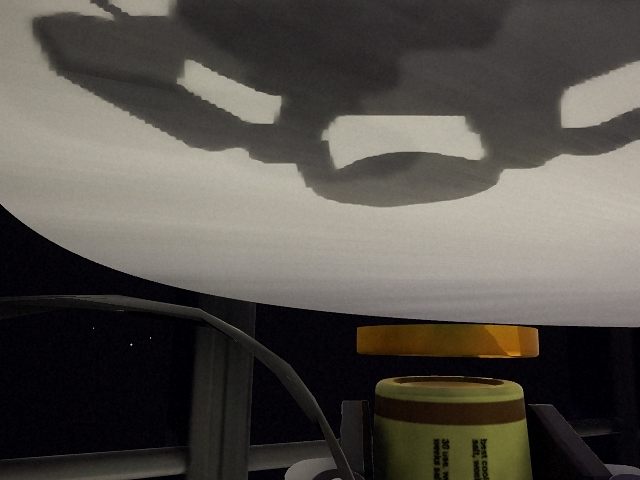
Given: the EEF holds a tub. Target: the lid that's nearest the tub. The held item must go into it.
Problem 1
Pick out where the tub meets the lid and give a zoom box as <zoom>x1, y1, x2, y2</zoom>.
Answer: <zoom>270, 140, 610, 480</zoom>
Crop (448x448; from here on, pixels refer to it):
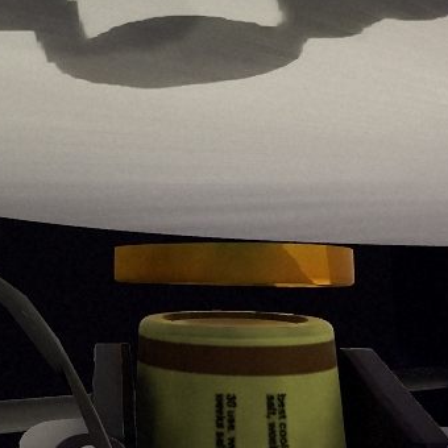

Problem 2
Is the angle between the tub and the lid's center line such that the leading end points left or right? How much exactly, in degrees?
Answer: Left, 1.0°

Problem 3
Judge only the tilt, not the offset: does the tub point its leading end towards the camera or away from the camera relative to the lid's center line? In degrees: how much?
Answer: Towards, 3.9°
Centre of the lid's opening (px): (230, 283)
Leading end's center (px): (233, 317)
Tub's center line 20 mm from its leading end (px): (237, 422)
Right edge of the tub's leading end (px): (332, 319)
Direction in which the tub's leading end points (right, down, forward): [0.00, -0.99, 0.14]

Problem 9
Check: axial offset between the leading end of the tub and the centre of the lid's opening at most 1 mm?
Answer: No
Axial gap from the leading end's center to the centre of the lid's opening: 6.9 mm
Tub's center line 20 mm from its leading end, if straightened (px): (235, 423)
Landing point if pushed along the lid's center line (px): (232, 282)
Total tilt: 4.0°
